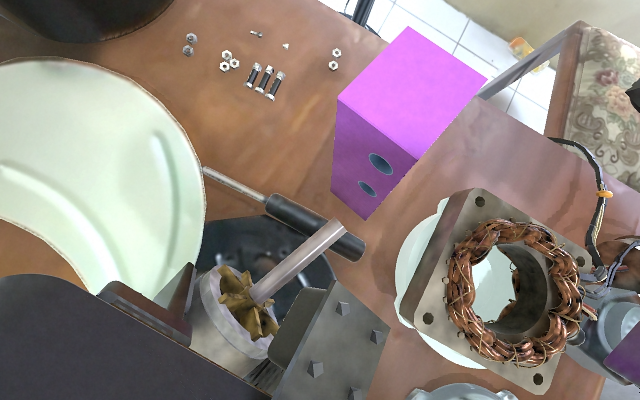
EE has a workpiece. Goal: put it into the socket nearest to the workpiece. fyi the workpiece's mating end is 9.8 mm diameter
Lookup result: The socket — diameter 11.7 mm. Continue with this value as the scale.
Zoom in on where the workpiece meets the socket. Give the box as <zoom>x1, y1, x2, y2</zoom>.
<zoom>270, 140, 410, 280</zoom>
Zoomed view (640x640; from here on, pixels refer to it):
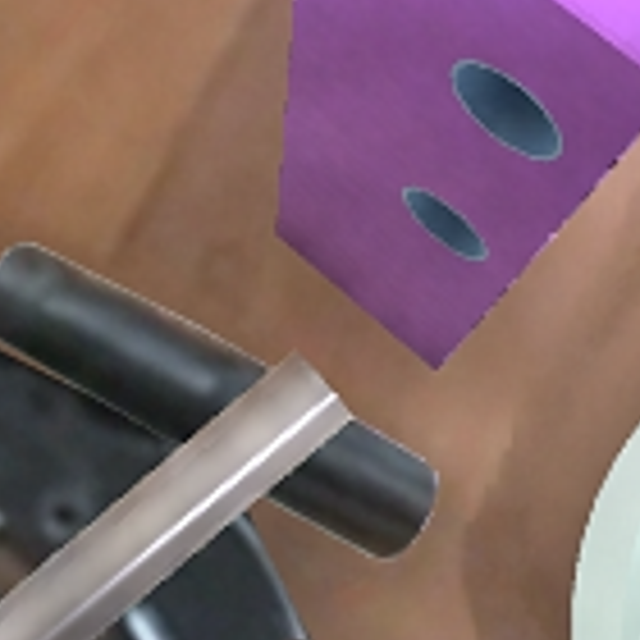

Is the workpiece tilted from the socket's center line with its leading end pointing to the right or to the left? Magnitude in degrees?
Right, 8 deg

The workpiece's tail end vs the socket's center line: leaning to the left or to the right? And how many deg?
Left, 8 deg

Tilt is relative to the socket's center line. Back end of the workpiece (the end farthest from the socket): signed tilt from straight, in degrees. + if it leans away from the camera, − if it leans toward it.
8°

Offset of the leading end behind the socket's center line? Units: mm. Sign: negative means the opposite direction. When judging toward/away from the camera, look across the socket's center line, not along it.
-5.0

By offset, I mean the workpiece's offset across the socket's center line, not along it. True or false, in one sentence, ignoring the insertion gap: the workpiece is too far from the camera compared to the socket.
False, it is not too far from the camera.
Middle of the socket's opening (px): (444, 224)
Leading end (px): (324, 383)
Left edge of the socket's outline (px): (406, 191)
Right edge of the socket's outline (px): (482, 257)

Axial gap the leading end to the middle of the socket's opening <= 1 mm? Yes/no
No
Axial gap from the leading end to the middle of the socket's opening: 24.8 mm
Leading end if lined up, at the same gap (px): (308, 377)
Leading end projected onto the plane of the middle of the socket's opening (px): (465, 224)
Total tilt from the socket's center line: 12 deg
